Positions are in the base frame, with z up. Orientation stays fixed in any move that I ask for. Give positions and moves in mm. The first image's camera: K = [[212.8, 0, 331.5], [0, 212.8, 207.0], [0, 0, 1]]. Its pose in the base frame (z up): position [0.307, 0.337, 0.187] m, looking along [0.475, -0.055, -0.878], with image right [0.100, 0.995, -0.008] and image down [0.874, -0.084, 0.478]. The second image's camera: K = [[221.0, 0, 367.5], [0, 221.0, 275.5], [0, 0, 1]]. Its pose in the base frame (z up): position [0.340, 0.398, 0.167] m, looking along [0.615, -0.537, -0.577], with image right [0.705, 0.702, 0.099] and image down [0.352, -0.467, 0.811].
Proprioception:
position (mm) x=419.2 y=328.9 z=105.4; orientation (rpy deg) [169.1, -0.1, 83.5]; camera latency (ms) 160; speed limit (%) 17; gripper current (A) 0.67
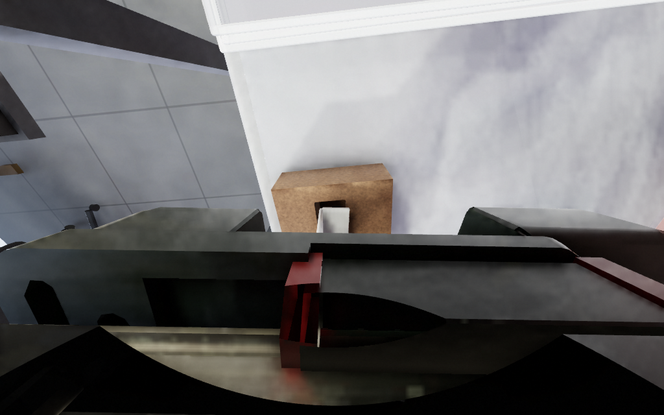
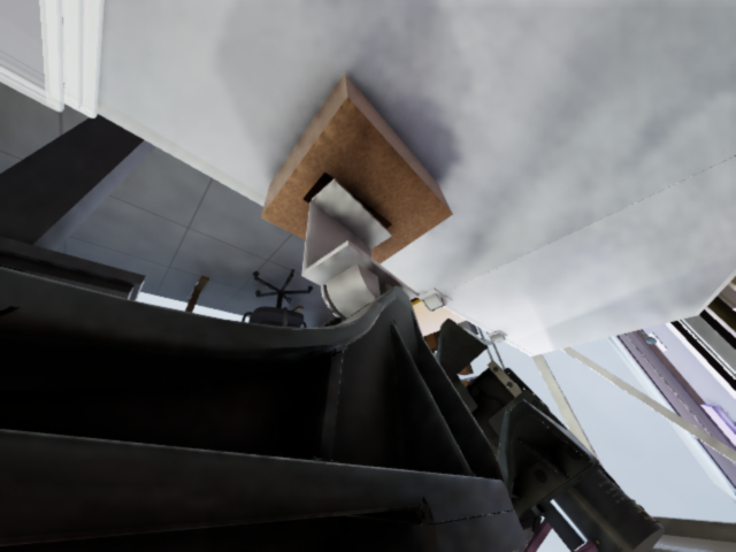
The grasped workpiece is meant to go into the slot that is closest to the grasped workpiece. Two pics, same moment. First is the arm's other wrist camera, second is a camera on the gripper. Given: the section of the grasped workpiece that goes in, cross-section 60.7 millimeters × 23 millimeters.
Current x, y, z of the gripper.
x=419.2 y=328.9 z=105.4

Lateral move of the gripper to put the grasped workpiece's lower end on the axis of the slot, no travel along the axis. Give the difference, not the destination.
x=-2.9 y=0.0 z=0.0
